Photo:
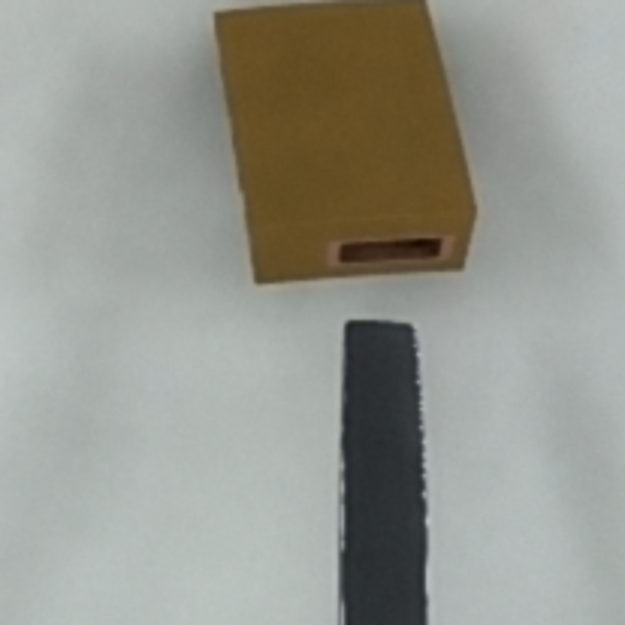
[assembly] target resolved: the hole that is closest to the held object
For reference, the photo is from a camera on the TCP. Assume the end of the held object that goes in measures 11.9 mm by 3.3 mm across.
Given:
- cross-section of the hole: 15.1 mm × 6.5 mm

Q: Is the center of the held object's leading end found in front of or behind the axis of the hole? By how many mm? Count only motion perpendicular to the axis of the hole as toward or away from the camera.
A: in front, 3 mm

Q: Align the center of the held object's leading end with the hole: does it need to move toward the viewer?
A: no

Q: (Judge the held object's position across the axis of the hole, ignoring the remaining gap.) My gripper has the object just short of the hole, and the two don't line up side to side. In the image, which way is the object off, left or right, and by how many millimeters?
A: Left, 3 mm

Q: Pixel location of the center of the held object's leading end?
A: (379, 325)

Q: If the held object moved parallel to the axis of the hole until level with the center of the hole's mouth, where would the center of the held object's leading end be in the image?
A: (365, 242)

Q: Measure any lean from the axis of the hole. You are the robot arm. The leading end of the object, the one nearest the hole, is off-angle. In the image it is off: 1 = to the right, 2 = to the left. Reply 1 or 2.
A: 1

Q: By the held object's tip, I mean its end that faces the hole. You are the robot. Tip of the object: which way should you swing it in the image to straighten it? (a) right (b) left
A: b

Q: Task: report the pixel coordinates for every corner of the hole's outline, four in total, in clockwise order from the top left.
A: (339, 243), (443, 237), (439, 258), (338, 264)

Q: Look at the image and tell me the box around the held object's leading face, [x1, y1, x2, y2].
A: [342, 318, 416, 332]

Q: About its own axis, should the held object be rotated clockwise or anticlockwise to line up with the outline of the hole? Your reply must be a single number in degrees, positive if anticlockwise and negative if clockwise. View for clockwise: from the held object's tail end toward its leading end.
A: 5

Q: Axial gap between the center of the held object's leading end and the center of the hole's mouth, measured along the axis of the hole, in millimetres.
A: 14 mm

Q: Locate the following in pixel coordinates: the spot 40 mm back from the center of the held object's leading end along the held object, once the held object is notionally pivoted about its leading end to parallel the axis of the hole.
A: (418, 589)

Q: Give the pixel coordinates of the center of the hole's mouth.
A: (390, 250)
